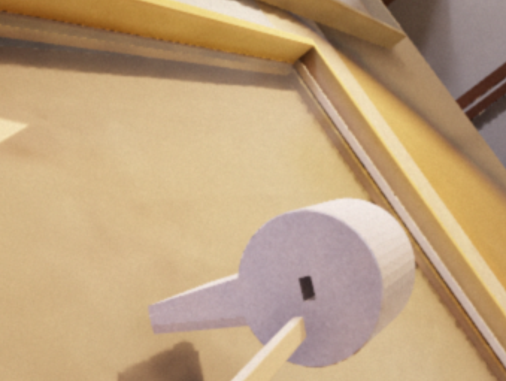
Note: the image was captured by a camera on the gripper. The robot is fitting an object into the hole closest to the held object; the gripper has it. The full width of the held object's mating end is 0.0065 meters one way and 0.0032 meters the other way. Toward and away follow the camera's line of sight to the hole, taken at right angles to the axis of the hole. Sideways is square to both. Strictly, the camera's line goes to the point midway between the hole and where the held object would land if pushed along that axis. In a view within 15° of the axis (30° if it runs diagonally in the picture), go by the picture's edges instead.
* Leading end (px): [299, 327]
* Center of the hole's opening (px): [307, 288]
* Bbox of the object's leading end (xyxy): [291, 316, 306, 339]
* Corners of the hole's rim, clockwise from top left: [298, 277], [310, 275], [316, 299], [303, 302]
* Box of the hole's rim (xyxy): [298, 275, 316, 302]
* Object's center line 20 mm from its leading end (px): [277, 352]
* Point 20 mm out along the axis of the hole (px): [277, 304]
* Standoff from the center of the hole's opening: 1.5 cm
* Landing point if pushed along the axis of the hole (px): [319, 314]
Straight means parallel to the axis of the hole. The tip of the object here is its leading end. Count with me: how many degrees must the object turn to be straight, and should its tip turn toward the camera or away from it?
6.9 degrees, toward the camera.
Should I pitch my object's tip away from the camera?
No.
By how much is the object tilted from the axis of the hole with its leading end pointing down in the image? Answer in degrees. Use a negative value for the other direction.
-6.4
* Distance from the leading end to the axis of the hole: 0.8 cm
